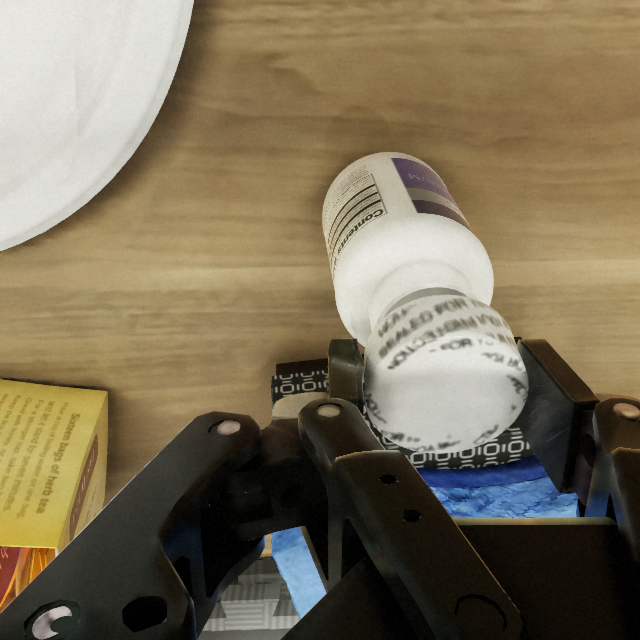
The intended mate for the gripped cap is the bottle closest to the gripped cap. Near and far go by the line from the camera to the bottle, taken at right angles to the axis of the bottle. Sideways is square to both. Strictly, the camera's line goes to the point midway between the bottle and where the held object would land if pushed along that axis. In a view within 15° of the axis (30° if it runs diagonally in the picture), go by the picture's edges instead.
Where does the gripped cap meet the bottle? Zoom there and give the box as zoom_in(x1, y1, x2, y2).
zoom_in(310, 220, 560, 470)
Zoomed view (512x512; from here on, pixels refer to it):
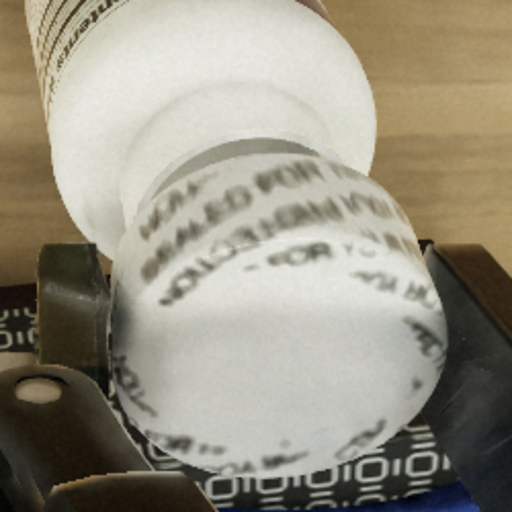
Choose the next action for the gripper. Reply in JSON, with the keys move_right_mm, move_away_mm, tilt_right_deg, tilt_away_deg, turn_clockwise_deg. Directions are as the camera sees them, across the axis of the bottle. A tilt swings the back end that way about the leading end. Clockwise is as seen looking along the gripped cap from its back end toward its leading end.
{"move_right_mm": 0.0, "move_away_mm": -0.3, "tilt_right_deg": 5, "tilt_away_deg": -4, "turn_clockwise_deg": 0}
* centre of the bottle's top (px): (247, 233)
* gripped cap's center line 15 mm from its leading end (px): (281, 356)
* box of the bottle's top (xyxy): [129, 128, 366, 328]
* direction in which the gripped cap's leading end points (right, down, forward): [-0.01, -0.62, 0.79]
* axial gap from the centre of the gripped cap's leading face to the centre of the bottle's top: 0.0080 m
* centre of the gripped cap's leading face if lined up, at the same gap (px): (261, 268)
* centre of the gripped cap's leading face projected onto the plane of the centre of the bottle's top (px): (248, 235)
